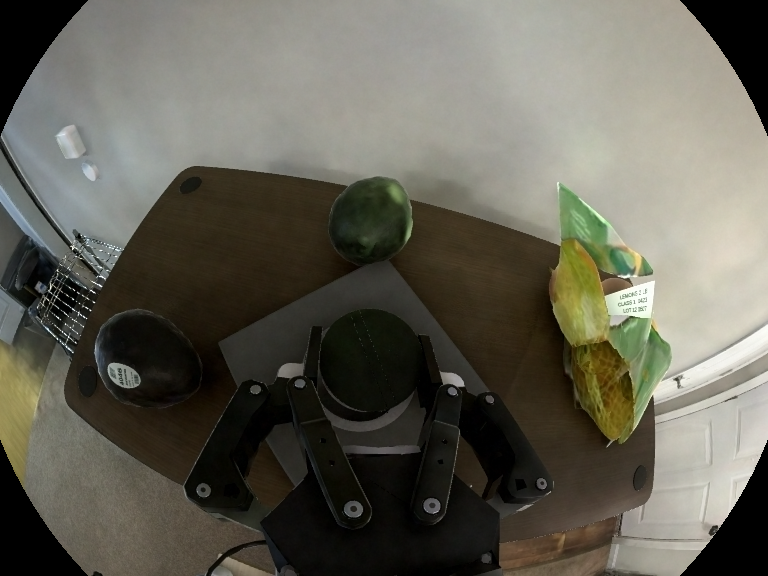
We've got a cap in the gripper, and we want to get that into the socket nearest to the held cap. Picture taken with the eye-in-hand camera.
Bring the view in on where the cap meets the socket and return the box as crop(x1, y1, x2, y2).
crop(260, 280, 460, 480)
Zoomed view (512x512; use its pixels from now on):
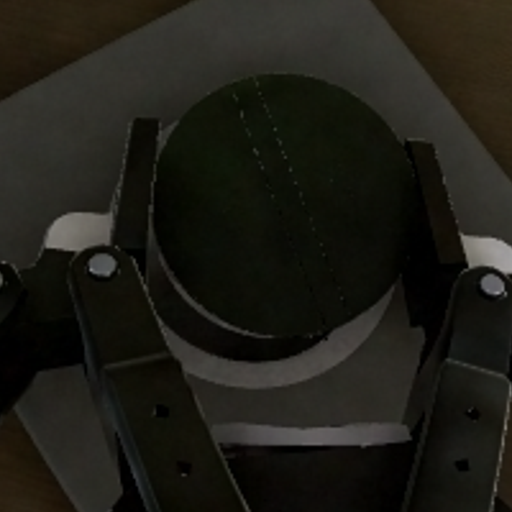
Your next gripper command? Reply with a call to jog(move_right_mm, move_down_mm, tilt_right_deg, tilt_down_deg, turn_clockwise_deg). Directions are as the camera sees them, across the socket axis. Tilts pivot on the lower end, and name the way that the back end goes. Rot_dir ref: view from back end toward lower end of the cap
jog(-4.1, 4.3, -3, -4, 0)
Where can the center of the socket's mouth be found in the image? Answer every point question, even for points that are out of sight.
x=254, y=239
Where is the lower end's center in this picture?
x=274, y=218
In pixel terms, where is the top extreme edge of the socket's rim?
x=257, y=125
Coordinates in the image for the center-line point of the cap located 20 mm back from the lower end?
x=287, y=202
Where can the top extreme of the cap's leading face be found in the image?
x=277, y=104
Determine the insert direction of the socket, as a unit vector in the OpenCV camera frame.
[-0.14, 0.48, 0.87]
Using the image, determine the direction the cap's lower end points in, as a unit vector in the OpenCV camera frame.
[-0.19, 0.42, 0.89]
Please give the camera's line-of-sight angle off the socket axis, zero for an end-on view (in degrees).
12°
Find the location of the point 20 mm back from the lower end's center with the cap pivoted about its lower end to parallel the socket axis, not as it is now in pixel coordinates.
x=282, y=195
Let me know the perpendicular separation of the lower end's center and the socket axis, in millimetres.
6 mm
